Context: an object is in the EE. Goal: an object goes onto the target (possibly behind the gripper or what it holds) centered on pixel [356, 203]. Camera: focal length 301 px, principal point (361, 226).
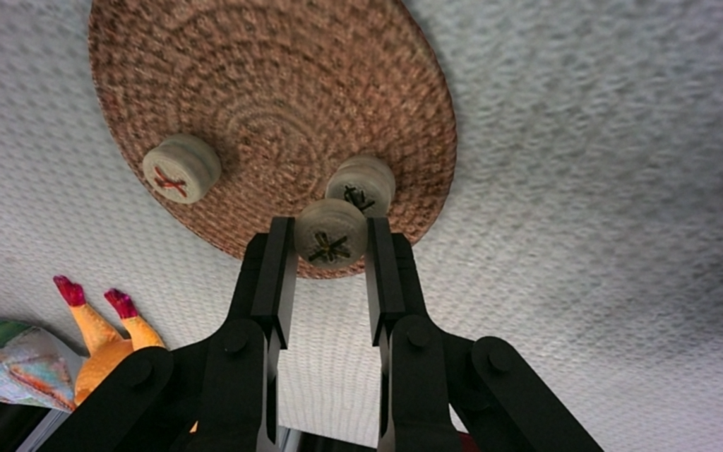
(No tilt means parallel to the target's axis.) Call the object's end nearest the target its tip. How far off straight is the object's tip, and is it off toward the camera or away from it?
13°, away from the camera
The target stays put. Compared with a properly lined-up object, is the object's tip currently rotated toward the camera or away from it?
The tip is rotated 13° away from the camera.
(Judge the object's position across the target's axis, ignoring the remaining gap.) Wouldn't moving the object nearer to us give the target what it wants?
Yes
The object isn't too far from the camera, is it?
Yes, it is.
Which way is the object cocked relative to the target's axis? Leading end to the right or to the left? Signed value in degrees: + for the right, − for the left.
-10
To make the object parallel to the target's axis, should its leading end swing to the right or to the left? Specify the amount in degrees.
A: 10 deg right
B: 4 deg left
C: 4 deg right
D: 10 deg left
A
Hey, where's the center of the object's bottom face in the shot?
(331, 228)
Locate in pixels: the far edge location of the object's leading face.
(324, 256)
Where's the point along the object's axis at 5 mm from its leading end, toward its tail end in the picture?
(331, 236)
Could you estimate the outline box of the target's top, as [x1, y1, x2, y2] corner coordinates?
[324, 175, 388, 228]
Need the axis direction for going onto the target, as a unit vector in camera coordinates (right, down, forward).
[0.17, -0.65, 0.74]
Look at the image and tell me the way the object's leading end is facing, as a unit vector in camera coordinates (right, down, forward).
[-0.07, -0.52, 0.85]
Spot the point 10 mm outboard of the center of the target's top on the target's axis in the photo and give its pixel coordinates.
(351, 219)
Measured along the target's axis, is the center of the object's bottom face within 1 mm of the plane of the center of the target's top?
No
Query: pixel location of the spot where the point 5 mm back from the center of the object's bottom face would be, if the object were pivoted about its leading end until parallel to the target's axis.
(328, 237)
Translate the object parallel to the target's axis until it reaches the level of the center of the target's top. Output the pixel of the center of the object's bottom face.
(340, 205)
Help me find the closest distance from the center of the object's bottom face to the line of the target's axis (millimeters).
6.6 mm
